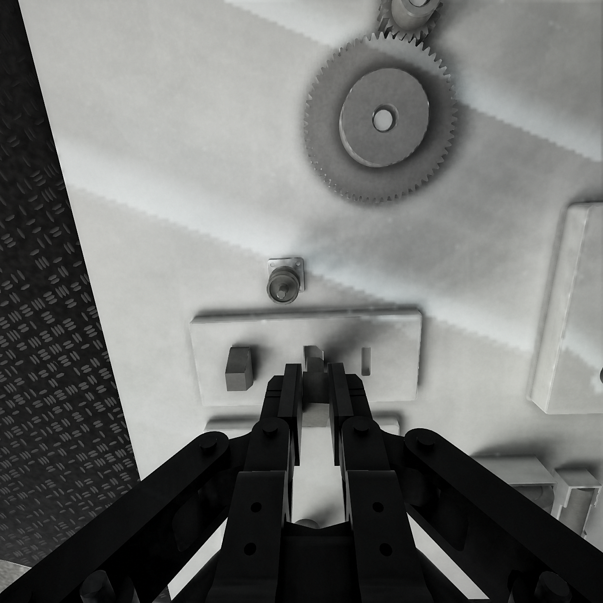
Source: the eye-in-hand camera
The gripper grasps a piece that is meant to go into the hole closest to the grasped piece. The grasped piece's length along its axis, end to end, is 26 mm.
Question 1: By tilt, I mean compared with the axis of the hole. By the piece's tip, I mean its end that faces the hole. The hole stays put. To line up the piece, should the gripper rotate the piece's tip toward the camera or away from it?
Rotate the tip 25° away from the camera.

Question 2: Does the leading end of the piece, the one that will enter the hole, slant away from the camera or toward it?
toward
